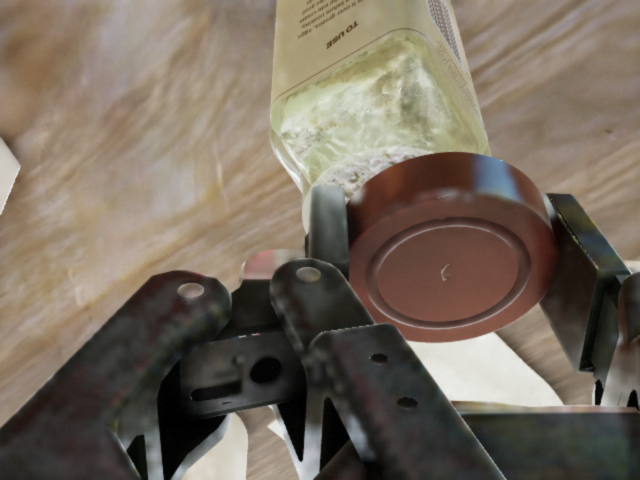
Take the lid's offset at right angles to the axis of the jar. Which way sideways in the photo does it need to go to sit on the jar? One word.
left
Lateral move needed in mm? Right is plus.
-10.3 mm
